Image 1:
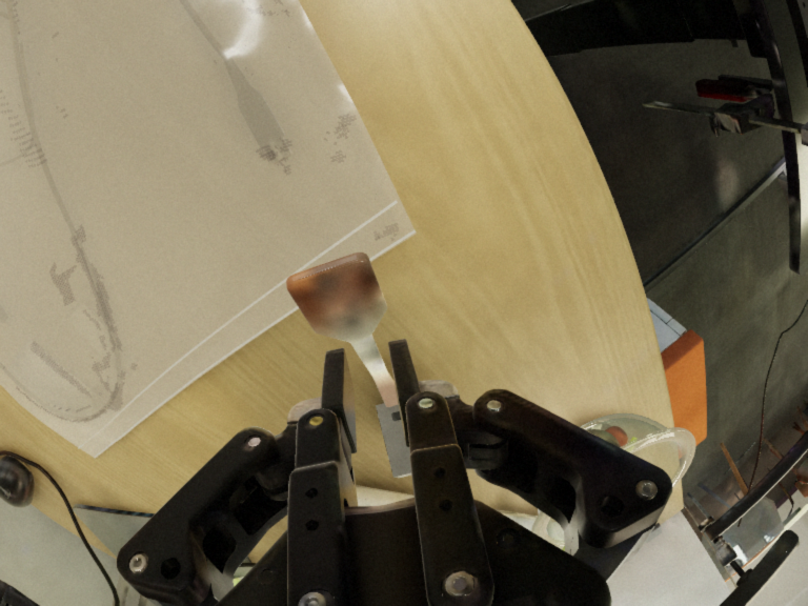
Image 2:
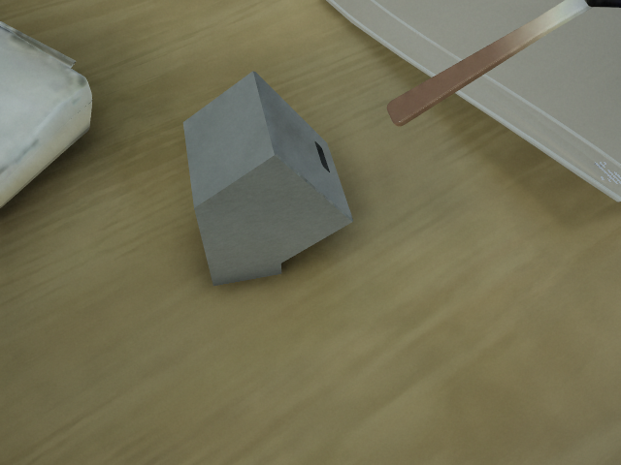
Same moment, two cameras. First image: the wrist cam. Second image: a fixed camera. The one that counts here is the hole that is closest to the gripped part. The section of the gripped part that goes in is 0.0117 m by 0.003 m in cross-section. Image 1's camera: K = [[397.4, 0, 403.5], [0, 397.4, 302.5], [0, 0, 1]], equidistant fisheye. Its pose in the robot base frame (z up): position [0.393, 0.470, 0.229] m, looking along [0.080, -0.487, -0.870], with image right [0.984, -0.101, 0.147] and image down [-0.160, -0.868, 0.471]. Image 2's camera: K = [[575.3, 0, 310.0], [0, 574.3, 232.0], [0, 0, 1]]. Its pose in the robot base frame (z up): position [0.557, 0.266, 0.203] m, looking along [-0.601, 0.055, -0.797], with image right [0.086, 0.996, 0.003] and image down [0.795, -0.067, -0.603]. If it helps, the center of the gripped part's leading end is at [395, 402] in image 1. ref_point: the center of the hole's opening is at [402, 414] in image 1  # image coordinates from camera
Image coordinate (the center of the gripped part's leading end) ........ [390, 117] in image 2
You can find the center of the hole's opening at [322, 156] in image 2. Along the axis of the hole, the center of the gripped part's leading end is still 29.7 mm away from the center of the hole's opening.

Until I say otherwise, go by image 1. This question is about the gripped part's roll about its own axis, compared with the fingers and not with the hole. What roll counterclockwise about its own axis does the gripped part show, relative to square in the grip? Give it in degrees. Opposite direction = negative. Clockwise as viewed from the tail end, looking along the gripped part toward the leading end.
8.4

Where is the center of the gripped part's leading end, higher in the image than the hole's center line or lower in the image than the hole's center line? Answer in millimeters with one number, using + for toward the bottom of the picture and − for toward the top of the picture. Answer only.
-1.9

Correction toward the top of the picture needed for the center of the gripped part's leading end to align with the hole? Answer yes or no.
no

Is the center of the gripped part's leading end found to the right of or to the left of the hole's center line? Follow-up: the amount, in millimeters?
0.7 mm left

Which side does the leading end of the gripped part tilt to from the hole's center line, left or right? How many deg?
0.4° left

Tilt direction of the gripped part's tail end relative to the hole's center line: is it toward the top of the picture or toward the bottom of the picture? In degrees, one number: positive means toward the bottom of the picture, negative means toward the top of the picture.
-1.3
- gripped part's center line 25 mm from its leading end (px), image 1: [390, 392]
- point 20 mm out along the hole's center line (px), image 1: [399, 409]
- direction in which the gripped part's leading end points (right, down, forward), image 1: [0.10, 0.45, 0.89]
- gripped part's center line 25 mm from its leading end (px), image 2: [451, 80]
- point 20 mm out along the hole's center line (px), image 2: [365, 128]
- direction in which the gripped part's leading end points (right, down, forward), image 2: [-0.83, 0.46, 0.33]
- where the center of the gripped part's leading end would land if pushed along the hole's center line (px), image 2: [324, 158]
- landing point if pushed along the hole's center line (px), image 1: [401, 411]
